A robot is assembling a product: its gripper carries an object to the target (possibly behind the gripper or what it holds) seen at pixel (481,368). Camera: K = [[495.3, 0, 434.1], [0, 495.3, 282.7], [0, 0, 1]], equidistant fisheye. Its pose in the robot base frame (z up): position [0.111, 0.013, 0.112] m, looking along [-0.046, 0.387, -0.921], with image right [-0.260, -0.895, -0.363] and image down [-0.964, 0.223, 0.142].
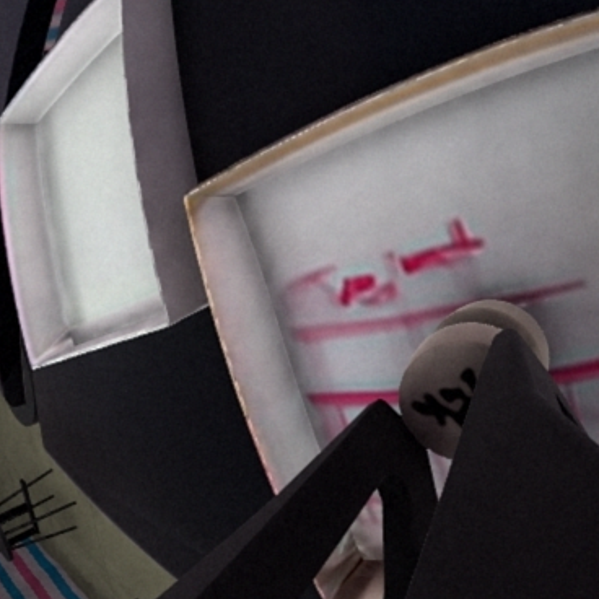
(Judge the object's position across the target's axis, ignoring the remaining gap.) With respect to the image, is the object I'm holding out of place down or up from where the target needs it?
down
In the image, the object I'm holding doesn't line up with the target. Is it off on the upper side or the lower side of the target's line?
lower
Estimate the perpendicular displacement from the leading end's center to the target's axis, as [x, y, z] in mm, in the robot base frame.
[1.0, -0.5, 0.0]
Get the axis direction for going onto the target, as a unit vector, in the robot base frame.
[0.00, 0.00, -1.00]
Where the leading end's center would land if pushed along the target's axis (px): (480, 373)
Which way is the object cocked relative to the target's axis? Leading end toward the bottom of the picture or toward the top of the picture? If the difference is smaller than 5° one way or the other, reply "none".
Up
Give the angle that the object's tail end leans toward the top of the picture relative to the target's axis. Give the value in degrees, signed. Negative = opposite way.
-7
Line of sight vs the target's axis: 24°
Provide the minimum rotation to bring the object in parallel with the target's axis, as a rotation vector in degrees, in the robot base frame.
[-9, 10, 0]
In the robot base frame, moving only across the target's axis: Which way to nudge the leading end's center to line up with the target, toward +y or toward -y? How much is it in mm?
0.5 mm -y
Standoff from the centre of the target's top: 5.6 mm
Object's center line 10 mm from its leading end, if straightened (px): (456, 399)
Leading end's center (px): (472, 381)
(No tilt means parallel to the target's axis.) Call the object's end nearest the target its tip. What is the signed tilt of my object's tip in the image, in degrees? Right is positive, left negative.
-11°
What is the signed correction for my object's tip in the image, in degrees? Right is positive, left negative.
11°
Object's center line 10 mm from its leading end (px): (466, 406)
